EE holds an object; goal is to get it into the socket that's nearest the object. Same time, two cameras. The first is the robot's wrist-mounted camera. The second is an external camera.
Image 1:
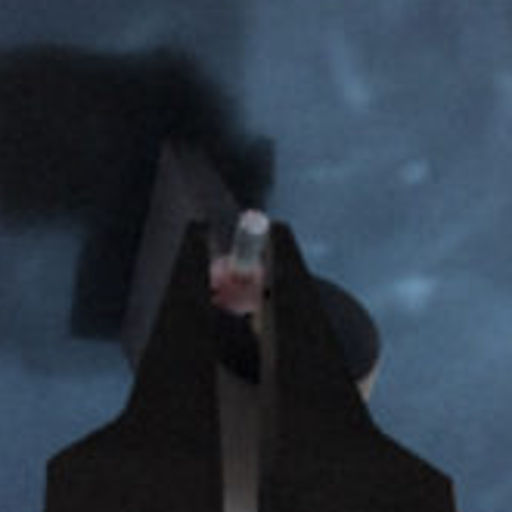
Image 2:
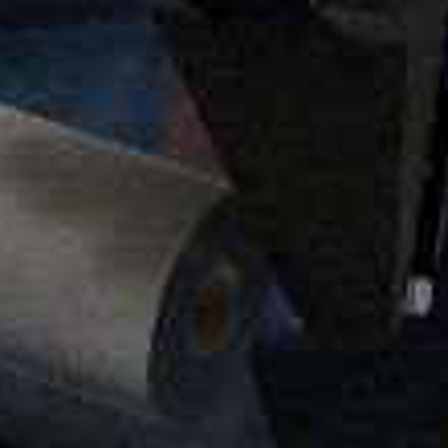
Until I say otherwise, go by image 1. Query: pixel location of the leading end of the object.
(236, 294)

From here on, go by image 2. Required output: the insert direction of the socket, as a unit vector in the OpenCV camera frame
[-0.90, -0.30, 0.32]

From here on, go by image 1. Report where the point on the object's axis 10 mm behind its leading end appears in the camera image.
(252, 226)

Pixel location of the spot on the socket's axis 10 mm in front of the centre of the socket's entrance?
(310, 243)

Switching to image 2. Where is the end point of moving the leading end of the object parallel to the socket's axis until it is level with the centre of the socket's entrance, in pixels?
(252, 271)

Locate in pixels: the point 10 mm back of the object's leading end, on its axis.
(415, 295)

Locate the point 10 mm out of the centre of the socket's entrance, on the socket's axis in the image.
(340, 353)

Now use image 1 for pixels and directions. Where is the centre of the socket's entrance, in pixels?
(287, 328)

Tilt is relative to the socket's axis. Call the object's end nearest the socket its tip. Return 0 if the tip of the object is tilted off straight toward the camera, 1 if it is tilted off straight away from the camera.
1

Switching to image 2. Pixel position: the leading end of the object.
(289, 284)

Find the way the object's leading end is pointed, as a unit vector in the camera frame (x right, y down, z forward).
[-0.90, -0.08, 0.42]

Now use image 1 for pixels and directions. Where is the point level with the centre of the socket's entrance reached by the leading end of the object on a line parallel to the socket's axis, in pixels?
(229, 319)

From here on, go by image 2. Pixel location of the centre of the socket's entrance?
(213, 309)

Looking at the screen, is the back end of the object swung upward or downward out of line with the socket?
upward

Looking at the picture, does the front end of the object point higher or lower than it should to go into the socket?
lower
